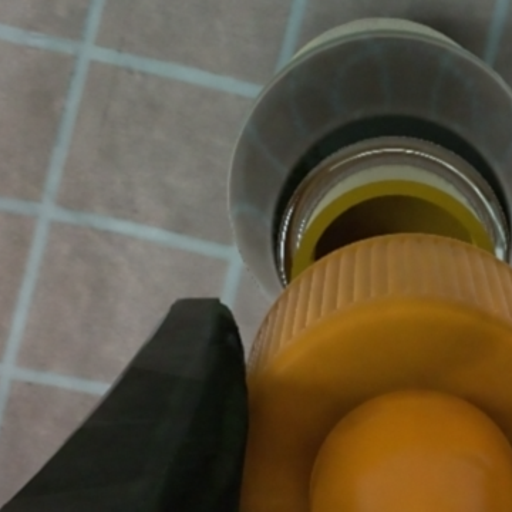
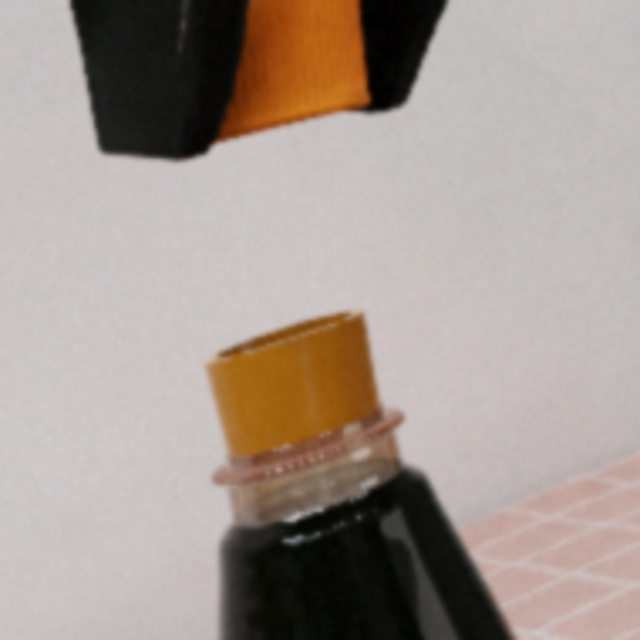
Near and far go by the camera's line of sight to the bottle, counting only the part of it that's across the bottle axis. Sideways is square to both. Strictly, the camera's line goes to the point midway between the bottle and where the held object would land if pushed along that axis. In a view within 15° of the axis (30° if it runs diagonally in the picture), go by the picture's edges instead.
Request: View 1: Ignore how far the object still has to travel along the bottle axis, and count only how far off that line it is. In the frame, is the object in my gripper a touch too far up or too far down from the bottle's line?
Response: down

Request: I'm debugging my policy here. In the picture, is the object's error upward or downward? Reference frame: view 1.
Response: Downward

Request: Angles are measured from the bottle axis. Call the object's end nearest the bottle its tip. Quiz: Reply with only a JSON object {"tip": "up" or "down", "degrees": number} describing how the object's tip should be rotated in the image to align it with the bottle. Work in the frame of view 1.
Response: {"tip": "down", "degrees": 3}
